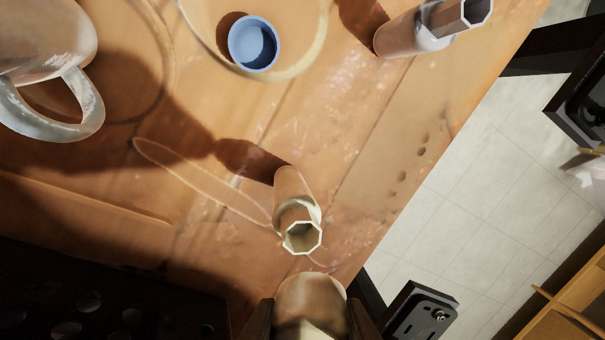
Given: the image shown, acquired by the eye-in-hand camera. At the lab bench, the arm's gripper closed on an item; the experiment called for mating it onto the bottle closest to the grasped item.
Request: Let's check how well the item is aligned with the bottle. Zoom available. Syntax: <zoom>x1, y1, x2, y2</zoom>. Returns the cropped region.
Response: <zoom>260, 160, 440, 340</zoom>
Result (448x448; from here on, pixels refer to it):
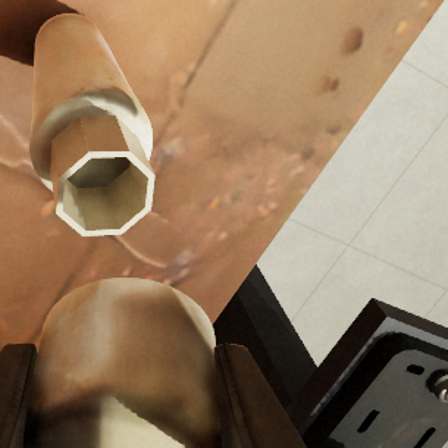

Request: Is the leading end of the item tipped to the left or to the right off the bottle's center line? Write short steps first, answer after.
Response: Leading end at [128, 336]
10 mm back along its center line: [125, 396]
If it were straight, that would be at [142, 393]
The difference has a component of 17.5 px to the left
At about 6.93 px/mm, that's 17.5 / 6.93 = 2.5 mm
Its back end leans asin(2.5 / 10) = 14° that way, so its leading end points to the right
=> Right

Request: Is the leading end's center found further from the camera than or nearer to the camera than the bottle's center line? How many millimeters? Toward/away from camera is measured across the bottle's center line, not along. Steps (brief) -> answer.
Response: Leading end at [128, 336], bottle at [105, 194]
Gap along the axis ≈ 33.8 mm
Pushed straight on, it lands at [96, 208]
Its miss has a component of 11.1 px further from the camera
Scale that way ≈ 3.87 px/mm
Offset = 11.1 / 3.87 = 2.9 mm
=> Further, 2.9 mm

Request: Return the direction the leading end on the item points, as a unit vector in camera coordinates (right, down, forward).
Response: [0.08, -0.37, 0.93]

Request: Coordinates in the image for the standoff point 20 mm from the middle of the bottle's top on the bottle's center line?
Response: [123, 258]

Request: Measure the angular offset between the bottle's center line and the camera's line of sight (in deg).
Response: 36 degrees

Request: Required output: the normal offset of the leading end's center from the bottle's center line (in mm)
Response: 4.0 mm
